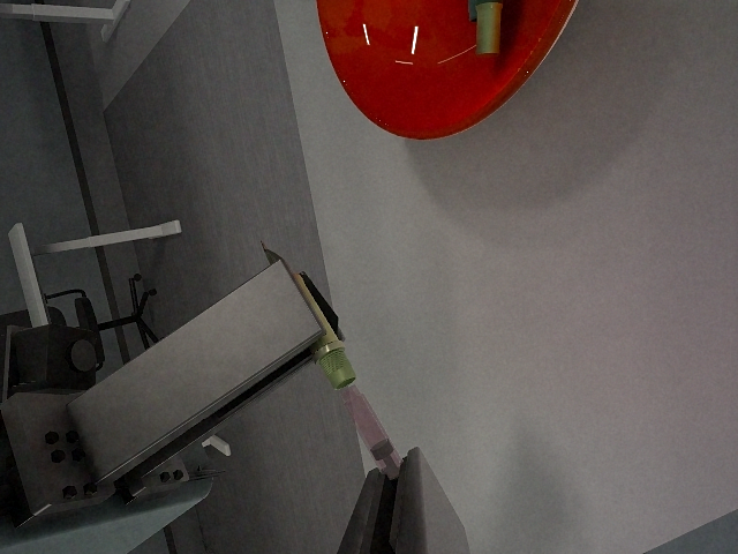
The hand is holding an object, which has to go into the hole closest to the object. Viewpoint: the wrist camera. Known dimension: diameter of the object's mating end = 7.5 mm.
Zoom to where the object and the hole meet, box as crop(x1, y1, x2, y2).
crop(280, 330, 420, 470)
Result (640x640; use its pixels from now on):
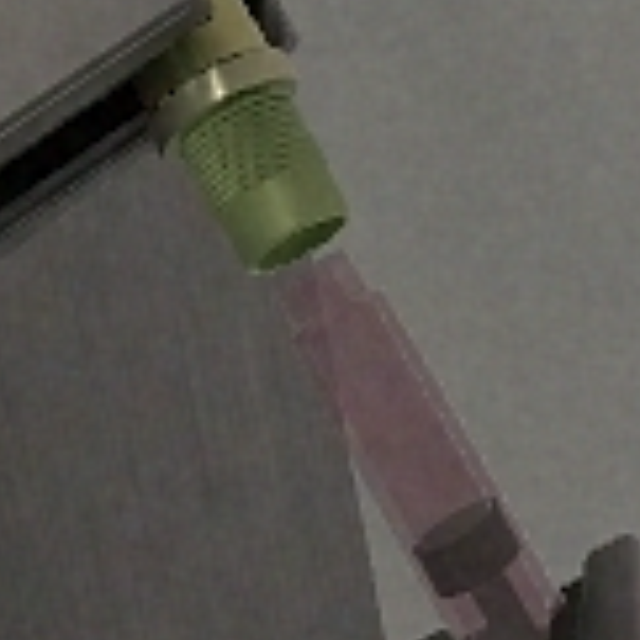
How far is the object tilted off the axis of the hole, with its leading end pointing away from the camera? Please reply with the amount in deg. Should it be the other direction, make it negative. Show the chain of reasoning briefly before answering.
If it were straight, the object would be seen about 78° from end-on
It's seen about 99° from end-on
Its tail end leans 99 - 78 = 21° away from the camera, so its leading end points towards the camera
Answer: -21
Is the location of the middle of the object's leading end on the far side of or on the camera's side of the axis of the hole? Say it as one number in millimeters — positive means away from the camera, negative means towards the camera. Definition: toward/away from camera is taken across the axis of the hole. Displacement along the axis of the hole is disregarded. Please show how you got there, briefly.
Leading end at [310, 270], hole at [301, 244]
Gap along the axis ≈ 3.1 mm
Pushed straight in, it lands at [288, 231]
Its miss has a component of 17.9 px towards the camera
Scale that way ≈ 3.3 px/mm
Offset = 17.9 / 3.3 = 5.4 mm
Answer: -5.4
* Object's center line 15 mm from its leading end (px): [421, 465]
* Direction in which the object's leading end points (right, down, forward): [-0.50, -0.87, 0.01]
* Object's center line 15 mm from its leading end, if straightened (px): [421, 470]
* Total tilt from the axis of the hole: 21 deg
